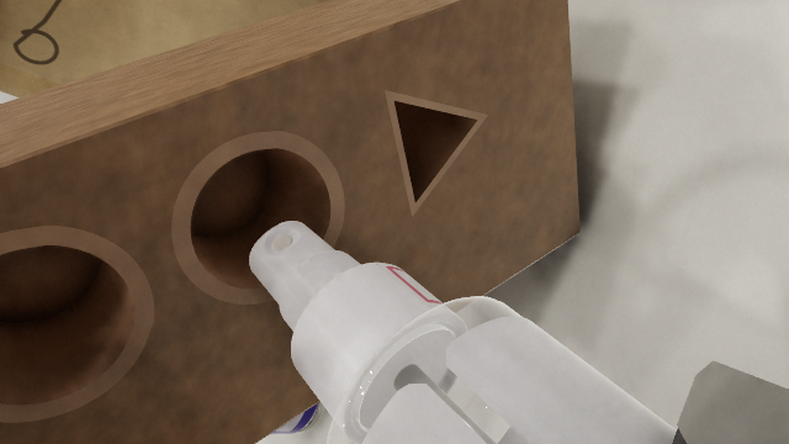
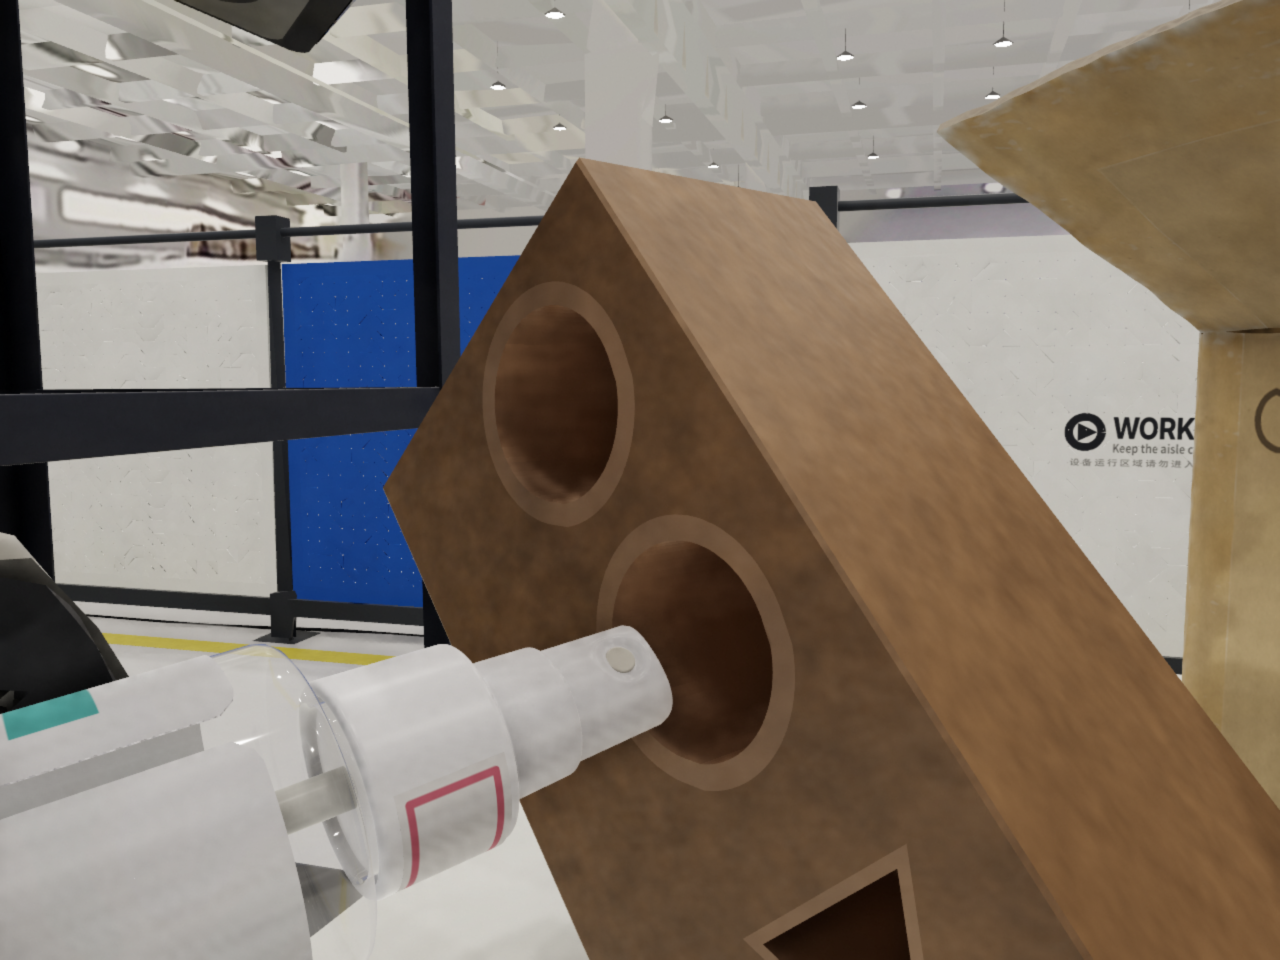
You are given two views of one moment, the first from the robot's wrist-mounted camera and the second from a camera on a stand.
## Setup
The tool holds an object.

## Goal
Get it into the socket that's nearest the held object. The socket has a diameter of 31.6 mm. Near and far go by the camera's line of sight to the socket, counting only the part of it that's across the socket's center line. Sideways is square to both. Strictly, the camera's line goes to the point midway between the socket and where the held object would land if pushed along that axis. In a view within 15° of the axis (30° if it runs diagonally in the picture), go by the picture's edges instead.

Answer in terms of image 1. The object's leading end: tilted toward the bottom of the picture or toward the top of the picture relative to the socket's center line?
up

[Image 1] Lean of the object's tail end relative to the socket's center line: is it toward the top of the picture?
no

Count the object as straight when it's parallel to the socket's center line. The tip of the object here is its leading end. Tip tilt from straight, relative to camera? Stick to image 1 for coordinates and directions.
11° toward the camera.

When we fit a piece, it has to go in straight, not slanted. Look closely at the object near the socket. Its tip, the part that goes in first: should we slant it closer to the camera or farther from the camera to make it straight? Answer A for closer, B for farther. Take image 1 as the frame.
B

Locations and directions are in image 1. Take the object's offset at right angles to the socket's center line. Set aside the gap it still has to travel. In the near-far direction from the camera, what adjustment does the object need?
Move it nearer the camera.

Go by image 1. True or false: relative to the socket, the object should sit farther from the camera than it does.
False

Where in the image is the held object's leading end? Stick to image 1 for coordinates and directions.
(279, 248)

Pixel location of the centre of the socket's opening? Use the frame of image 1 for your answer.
(265, 220)

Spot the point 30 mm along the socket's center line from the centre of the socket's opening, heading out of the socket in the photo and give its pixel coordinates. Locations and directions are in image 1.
(332, 273)

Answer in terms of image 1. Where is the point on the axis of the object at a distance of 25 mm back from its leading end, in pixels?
(344, 314)

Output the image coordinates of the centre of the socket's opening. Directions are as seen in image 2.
(685, 651)

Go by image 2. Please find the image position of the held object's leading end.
(643, 673)

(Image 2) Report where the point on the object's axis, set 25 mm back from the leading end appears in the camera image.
(486, 734)

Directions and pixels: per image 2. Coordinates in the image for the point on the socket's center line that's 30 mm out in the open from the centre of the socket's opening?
(512, 696)

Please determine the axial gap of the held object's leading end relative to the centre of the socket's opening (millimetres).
4.3

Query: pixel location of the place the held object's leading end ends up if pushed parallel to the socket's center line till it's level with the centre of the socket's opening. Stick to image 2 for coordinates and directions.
(665, 667)

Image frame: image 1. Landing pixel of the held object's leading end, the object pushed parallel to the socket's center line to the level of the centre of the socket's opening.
(271, 242)

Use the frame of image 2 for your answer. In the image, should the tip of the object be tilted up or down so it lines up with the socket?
down

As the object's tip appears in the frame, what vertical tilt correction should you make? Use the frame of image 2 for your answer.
Tip tilted down

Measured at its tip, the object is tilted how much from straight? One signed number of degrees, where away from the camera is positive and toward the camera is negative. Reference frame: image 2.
-10°

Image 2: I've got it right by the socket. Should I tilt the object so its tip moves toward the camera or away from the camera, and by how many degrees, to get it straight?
Tip away from the camera, 10°
